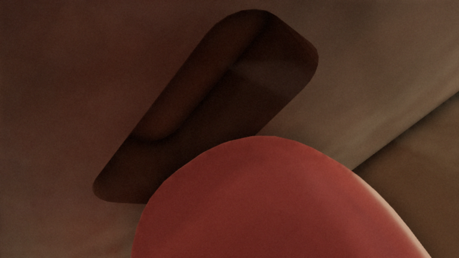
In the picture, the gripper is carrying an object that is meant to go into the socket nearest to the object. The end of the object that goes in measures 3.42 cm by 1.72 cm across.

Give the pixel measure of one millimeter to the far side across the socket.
4.5
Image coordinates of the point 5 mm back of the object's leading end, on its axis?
[228, 197]
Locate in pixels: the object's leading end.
[215, 166]
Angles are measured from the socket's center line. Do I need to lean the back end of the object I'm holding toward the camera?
Yes.
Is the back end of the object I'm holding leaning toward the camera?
No.
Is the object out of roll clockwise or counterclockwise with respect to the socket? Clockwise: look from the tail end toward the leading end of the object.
Clockwise
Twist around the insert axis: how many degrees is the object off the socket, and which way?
10°, clockwise
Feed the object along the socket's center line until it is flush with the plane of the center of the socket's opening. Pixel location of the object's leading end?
[211, 155]
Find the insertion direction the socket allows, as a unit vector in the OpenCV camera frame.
[-0.36, -0.73, 0.58]
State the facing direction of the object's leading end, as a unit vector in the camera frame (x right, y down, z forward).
[-0.38, -0.81, 0.45]
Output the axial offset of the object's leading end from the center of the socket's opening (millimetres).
2.0
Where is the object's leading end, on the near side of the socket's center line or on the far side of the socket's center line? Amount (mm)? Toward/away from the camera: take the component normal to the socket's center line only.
6.2 mm to the far side
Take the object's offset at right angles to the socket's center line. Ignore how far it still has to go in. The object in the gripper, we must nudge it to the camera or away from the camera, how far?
To the camera, 6.2 mm.
